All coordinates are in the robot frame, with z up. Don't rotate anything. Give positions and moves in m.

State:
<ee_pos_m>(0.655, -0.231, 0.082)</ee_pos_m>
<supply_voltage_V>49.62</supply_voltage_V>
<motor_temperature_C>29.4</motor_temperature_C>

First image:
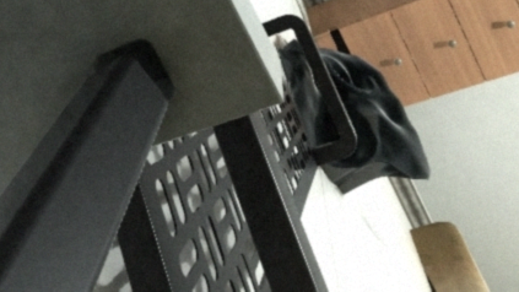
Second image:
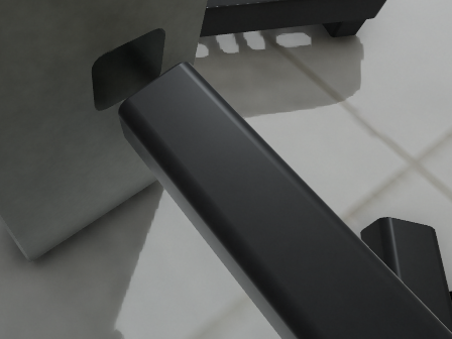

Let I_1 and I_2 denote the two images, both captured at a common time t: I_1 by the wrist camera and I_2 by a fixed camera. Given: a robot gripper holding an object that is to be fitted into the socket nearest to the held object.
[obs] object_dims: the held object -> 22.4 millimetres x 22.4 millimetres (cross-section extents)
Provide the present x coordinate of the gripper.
0.655 m
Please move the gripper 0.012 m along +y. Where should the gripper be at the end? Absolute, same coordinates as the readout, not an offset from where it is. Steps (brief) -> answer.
Now at (0.655, -0.231, 0.082)
Move by (0.000, 0.012, 0.000)
x: 0.655 + 0.000 = 0.655
y: -0.231 + 0.012 = -0.219
z: 0.082 + 0.000 = 0.082
=> (0.655, -0.219, 0.082)
